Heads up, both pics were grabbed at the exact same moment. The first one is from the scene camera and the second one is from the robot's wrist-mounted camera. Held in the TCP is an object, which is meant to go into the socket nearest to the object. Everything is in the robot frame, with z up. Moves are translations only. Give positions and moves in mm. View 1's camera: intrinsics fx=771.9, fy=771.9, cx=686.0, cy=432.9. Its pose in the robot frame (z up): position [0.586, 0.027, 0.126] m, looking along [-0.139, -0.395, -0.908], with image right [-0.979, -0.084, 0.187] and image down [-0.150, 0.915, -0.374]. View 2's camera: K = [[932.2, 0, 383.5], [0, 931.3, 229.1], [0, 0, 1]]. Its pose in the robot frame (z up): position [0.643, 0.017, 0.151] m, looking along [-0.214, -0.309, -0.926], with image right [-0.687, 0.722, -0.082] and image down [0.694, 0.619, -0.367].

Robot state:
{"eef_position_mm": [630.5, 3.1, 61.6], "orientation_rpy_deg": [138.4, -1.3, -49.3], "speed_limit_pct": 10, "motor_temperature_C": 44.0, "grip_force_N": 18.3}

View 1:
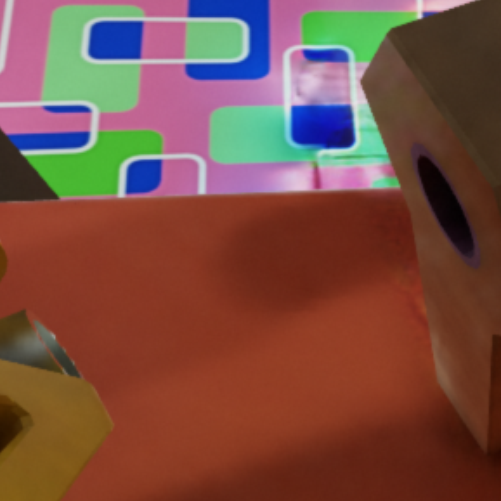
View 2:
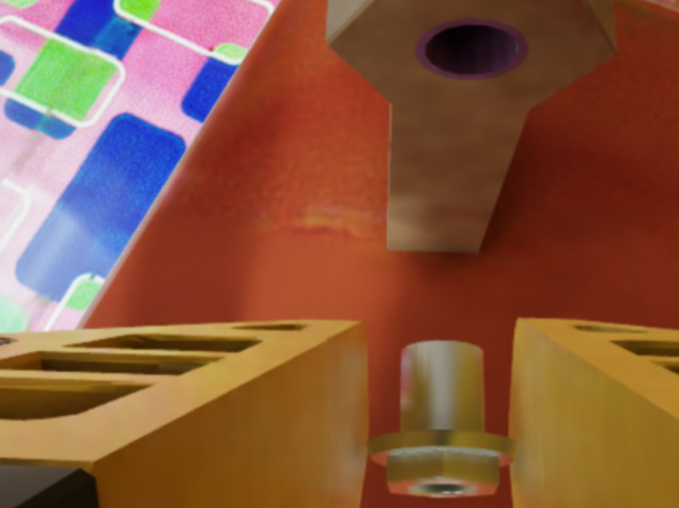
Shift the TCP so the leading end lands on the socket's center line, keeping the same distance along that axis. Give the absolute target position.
[628.5, 5.3, 63.2]
